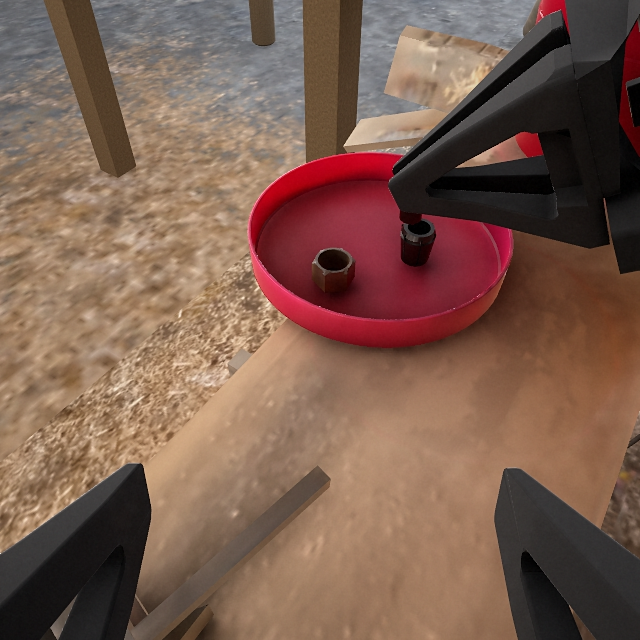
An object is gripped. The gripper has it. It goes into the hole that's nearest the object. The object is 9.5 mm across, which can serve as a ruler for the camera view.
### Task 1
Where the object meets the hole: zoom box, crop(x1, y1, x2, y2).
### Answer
crop(350, 170, 450, 270)
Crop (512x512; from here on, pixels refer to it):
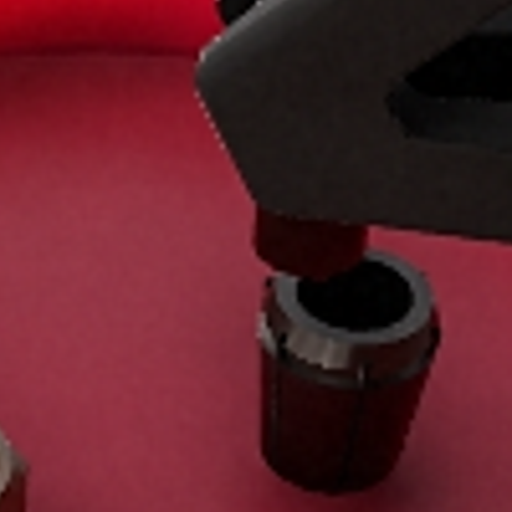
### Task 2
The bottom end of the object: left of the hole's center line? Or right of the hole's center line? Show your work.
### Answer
Leading end at [309, 246], hole at [354, 293]
Gap along the axis ≈ 6.3 mm
Pushed straight in, it lands at [300, 304]
Its miss has a component of 51.4 px left
Scale that way ≈ 11.73 px/mm
Offset = 51.4 / 11.73 = 4.4 mm
=> Left
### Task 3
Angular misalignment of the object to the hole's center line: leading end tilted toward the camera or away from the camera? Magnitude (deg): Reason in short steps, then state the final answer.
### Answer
If it were straight, the object would be seen about 53° from end-on
It's seen about 53° from end-on
Its back end leans 53 - 53 = 0°
=> 0°
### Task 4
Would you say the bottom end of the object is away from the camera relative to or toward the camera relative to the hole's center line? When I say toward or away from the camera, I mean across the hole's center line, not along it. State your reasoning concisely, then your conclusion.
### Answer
Leading end at [309, 246], hole at [354, 293]
Gap along the axis ≈ 6.3 mm
Pushed straight in, it lands at [300, 304]
Its miss has a component of 18.0 px toward the camera
Scale that way ≈ 7.32 px/mm
Offset = 18.0 / 7.32 = 2.5 mm
=> Toward
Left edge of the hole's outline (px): [294, 285]
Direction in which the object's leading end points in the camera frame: [0.06, 0.68, 0.73]
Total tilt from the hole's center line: 4°
